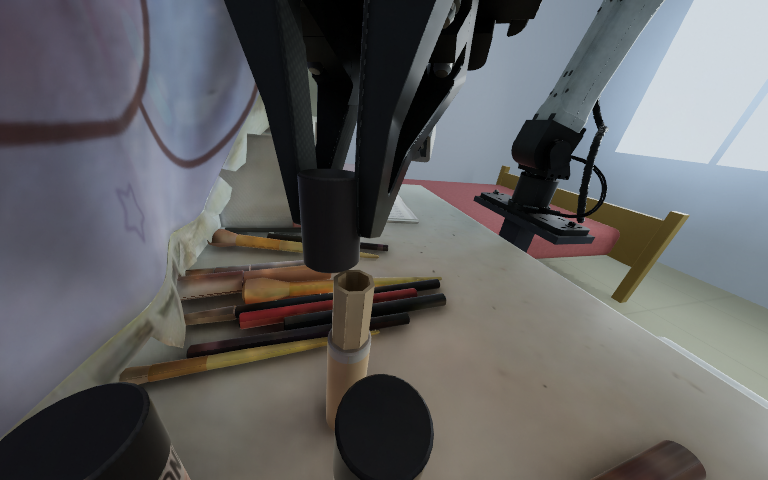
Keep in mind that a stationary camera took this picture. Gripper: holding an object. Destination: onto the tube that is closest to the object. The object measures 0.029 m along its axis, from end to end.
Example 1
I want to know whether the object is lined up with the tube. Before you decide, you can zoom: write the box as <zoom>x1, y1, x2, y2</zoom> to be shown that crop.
<zoom>180, 140, 390, 350</zoom>
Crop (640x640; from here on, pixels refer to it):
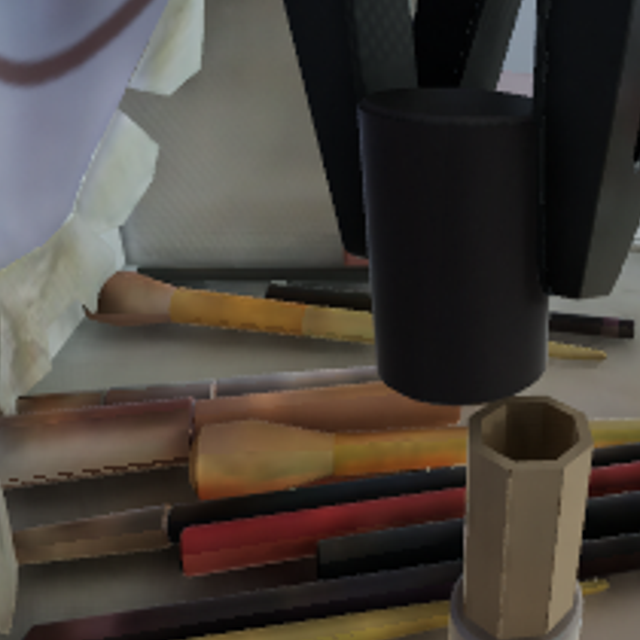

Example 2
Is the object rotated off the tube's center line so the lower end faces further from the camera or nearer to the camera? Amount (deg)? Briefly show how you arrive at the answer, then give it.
Lower end at (463, 365)
20 mm back along its center line: (461, 192)
If it were straight, that would be at (468, 195)
The difference has a component of 3.1 px further from the camera
At about 3.23 px/mm, that's 3.1 / 3.23 = 1.0 mm
Its rear end leans asin(1.0 / 20) = 3° that way, so its lower end points nearer to the camera
So: 3° nearer

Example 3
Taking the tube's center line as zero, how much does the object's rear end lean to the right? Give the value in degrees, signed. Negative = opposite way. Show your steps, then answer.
Lower end at (463, 365)
20 mm back along its center line: (461, 192)
If it were straight, that would be at (468, 195)
The difference has a component of 8.3 px to the left
At about 10.17 px/mm, that's 8.3 / 10.17 = 0.8 mm
Its rear end leans asin(0.8 / 20) = 2° that way, so its lower end points to the right
So: -2

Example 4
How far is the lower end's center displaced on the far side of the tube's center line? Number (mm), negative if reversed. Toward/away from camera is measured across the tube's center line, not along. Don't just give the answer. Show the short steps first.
Lower end at (463, 365), tube at (531, 430)
Gap along the axis ≈ 4.8 mm
Pushed straight on, it lands at (462, 401)
Its miss has a component of 27.1 px further from the camera
Scale that way ≈ 5.22 px/mm
Offset = 27.1 / 5.22 = 5.2 mm
So: 5.2
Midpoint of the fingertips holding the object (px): (483, 276)
